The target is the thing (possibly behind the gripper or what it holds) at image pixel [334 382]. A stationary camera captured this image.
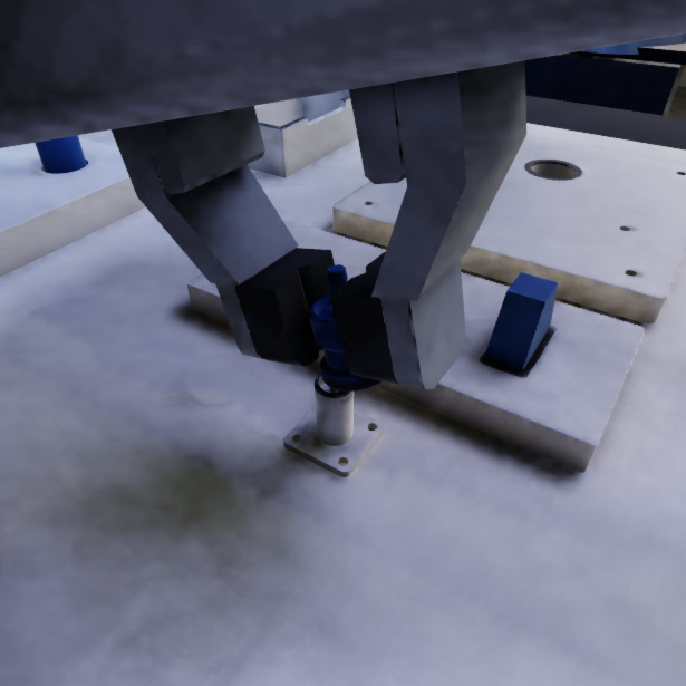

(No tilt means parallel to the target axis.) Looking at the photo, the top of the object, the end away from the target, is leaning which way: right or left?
left
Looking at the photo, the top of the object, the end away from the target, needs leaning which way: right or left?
right
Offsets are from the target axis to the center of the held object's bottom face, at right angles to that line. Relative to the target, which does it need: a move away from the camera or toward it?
away
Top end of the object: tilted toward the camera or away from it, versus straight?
Away
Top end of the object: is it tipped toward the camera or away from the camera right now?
away
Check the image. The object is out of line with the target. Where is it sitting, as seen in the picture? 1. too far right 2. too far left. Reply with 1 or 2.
1
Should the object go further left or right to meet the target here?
left
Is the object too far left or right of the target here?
right
